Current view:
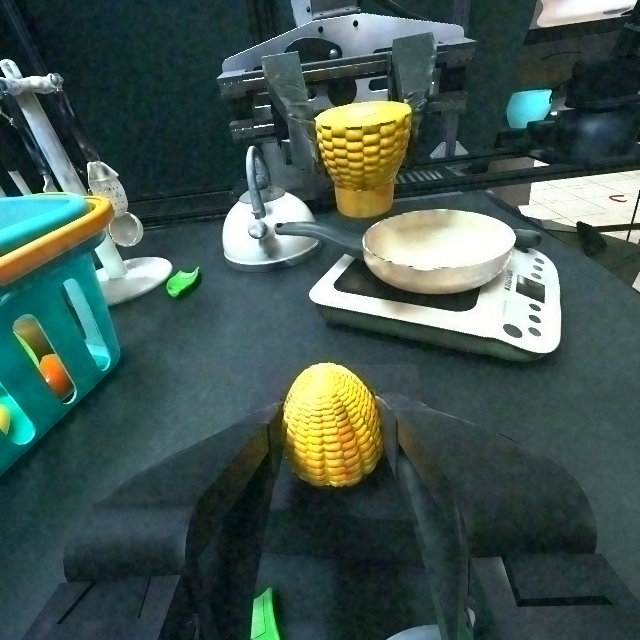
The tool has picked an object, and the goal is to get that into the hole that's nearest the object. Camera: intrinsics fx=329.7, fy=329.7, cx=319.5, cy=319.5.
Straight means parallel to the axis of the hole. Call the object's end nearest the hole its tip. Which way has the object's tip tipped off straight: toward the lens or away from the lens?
Away from the lens, by 1.5°.
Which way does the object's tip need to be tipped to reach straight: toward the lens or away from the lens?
Toward the lens, by 1.5°.
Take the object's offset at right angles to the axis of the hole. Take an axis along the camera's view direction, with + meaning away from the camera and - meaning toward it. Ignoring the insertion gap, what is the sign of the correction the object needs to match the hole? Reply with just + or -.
+
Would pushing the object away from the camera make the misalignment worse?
No
